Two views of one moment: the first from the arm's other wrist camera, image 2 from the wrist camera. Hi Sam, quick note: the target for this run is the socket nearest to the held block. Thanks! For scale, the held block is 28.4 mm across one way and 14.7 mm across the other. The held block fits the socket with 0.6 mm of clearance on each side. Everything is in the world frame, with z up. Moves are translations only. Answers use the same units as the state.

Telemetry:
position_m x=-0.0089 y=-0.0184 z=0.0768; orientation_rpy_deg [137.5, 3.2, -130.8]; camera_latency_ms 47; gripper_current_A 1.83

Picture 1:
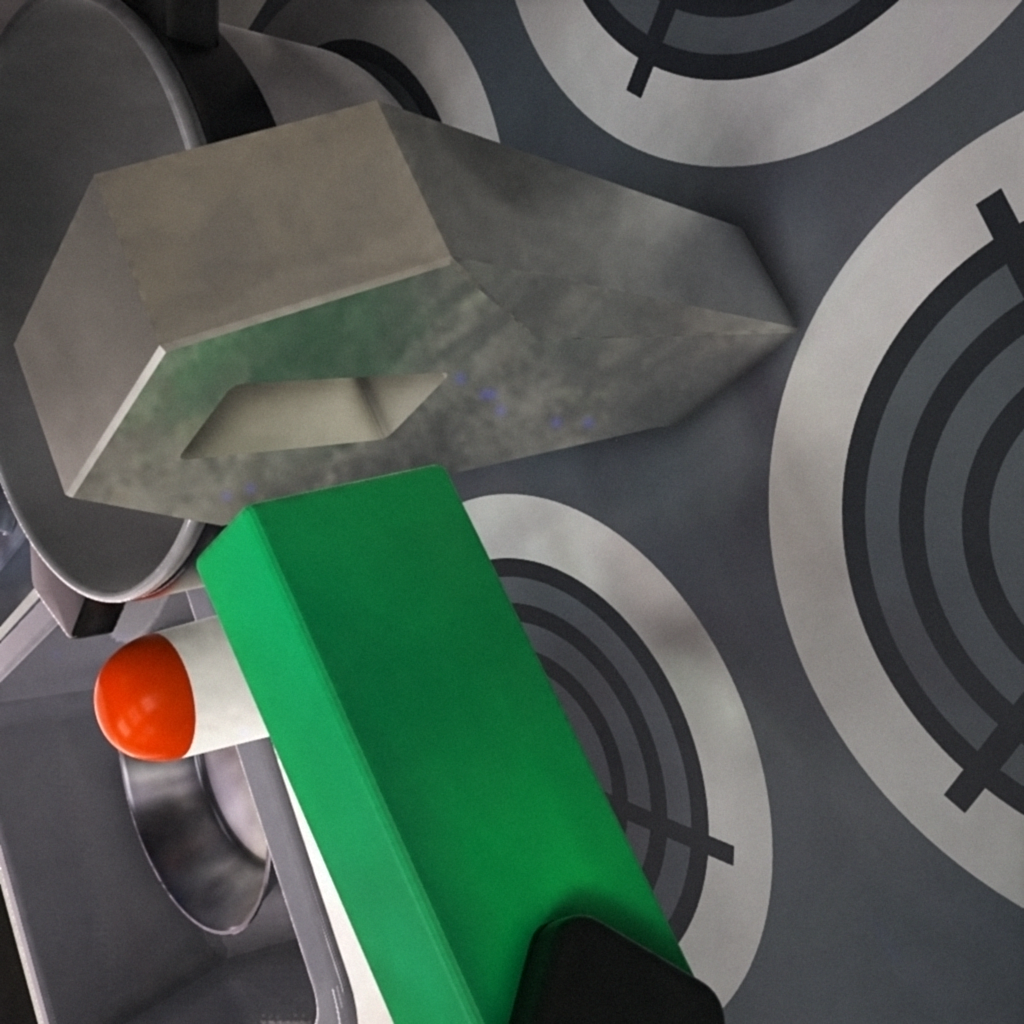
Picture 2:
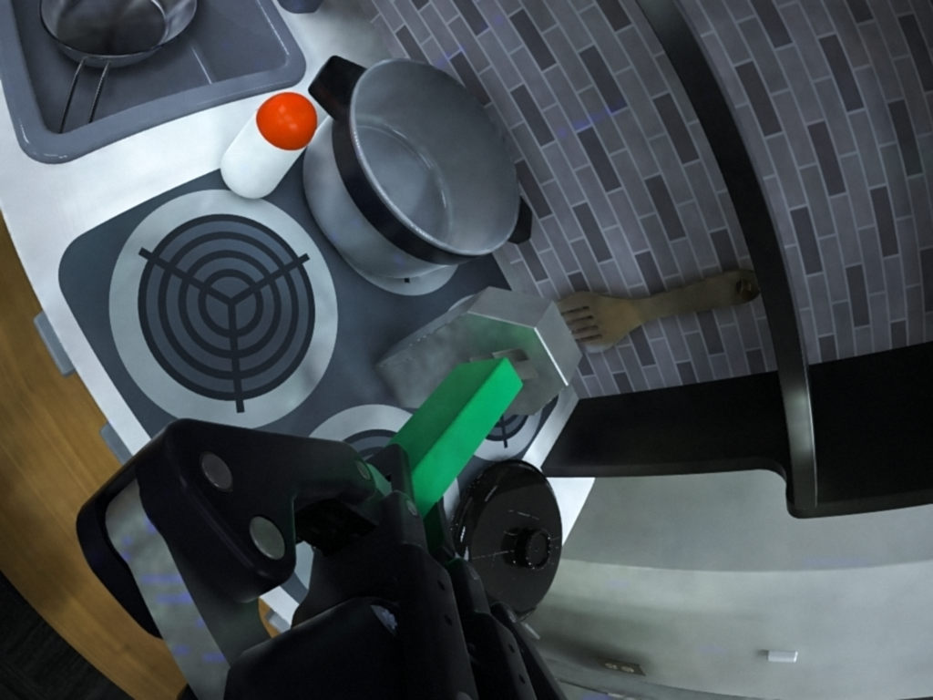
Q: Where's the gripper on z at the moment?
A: 0.0768 m

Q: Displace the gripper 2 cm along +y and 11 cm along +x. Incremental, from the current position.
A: x=0.1100 y=0.0200 z=0.0000

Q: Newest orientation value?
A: [137.5, 3.2, -130.8]
